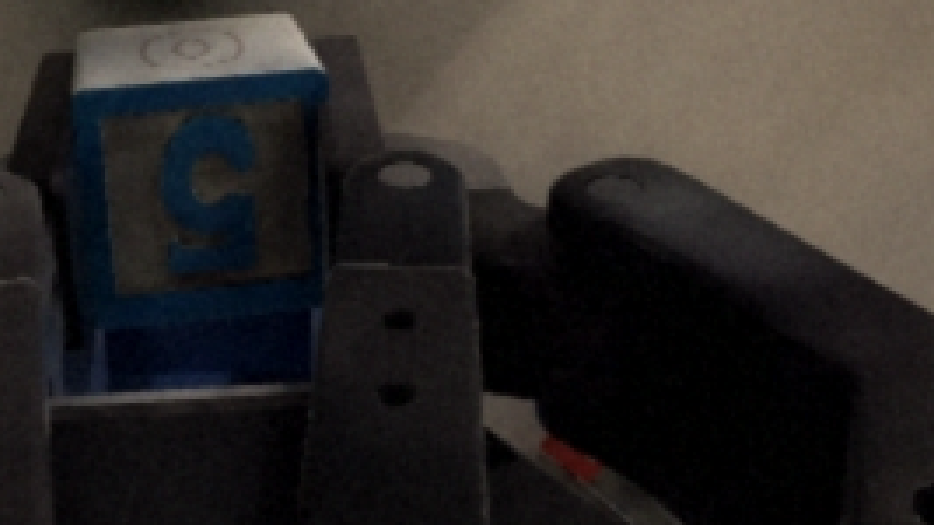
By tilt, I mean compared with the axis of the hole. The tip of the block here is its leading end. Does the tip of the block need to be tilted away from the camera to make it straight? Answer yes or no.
yes

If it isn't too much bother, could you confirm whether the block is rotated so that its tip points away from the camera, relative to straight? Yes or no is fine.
No

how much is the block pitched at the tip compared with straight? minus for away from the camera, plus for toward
+12.7°

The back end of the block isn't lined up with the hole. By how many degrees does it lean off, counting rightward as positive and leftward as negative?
-2.9°

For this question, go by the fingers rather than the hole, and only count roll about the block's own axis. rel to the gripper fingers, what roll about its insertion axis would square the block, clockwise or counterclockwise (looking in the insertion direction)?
clockwise

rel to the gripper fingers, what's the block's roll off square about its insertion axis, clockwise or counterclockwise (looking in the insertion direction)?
counterclockwise

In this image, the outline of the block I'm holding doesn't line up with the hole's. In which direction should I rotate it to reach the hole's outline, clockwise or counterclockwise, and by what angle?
Clockwise, 4.3°.

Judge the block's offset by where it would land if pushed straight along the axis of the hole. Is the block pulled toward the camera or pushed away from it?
pulled
